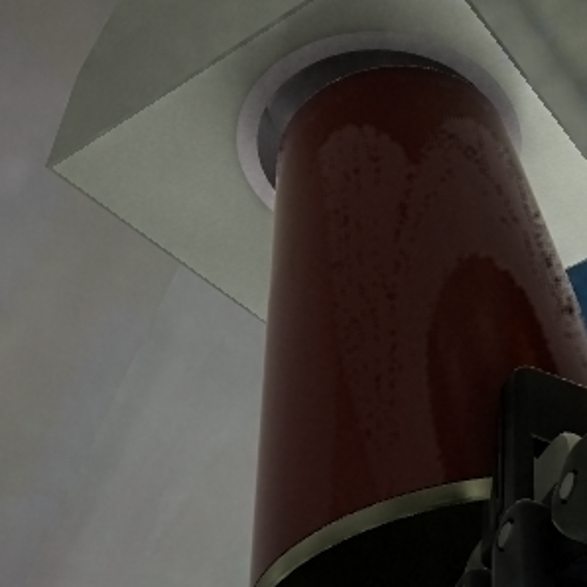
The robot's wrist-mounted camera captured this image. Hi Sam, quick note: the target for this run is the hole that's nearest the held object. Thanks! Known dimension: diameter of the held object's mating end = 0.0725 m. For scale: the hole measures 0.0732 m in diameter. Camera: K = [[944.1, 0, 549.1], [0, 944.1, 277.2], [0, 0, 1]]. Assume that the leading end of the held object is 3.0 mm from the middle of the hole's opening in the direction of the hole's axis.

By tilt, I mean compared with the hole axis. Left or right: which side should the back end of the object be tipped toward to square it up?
Left
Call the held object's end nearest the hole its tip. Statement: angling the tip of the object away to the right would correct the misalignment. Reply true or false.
true
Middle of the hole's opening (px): (382, 152)
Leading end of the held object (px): (396, 158)
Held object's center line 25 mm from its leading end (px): (405, 215)
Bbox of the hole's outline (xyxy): [257, 49, 503, 237]
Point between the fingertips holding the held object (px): (550, 404)
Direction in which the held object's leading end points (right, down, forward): [-0.21, -0.73, 0.65]
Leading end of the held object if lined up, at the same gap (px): (382, 158)
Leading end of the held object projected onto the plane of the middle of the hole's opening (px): (396, 151)
